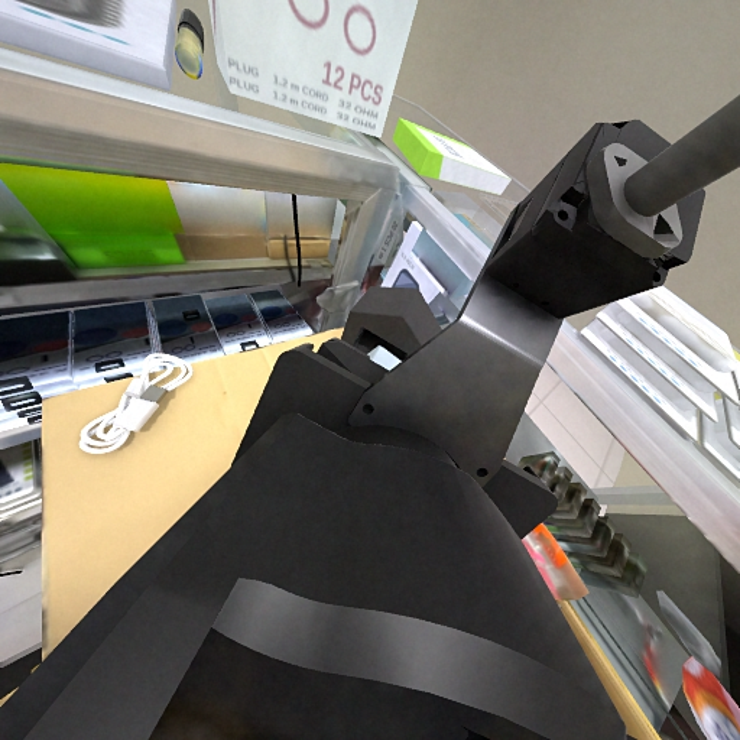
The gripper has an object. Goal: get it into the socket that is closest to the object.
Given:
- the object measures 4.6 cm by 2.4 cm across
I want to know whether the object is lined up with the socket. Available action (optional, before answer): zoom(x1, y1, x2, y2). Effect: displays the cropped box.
zoom(300, 250, 480, 430)
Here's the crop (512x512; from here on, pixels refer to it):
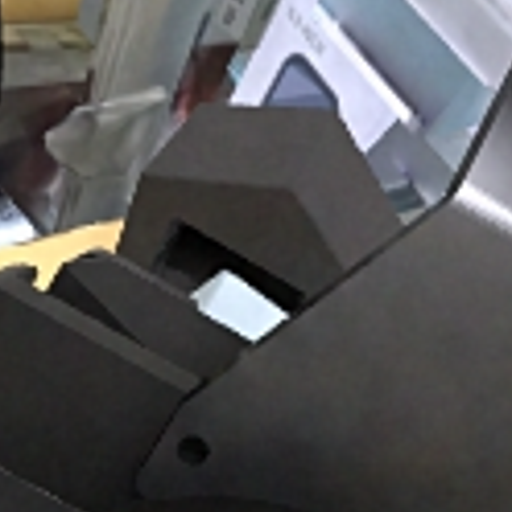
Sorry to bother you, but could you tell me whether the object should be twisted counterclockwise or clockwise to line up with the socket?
Counterclockwise
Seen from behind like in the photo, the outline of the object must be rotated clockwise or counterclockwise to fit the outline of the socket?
counterclockwise
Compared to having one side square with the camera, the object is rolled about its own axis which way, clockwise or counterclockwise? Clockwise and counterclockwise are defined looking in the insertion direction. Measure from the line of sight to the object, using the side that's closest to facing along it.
clockwise
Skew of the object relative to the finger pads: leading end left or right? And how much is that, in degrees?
Unclear from this view: probably between 28 degrees left and 20 degrees right. A closer look or another angle would help.
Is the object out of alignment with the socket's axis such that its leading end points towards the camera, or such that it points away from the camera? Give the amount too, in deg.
towards, 10 degrees
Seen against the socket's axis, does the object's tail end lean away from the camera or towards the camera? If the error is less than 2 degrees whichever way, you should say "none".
away
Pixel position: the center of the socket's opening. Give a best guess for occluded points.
[229, 287]
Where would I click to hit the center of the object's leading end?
[266, 320]
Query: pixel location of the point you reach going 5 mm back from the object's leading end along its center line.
[260, 333]
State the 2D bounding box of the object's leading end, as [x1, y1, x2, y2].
[193, 265, 342, 367]
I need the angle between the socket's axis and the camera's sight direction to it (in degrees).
48 degrees
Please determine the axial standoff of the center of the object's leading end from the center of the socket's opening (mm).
5 mm
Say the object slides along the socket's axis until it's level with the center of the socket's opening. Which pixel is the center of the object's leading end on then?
[271, 310]
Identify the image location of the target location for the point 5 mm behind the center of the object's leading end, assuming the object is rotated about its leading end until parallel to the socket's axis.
[261, 331]
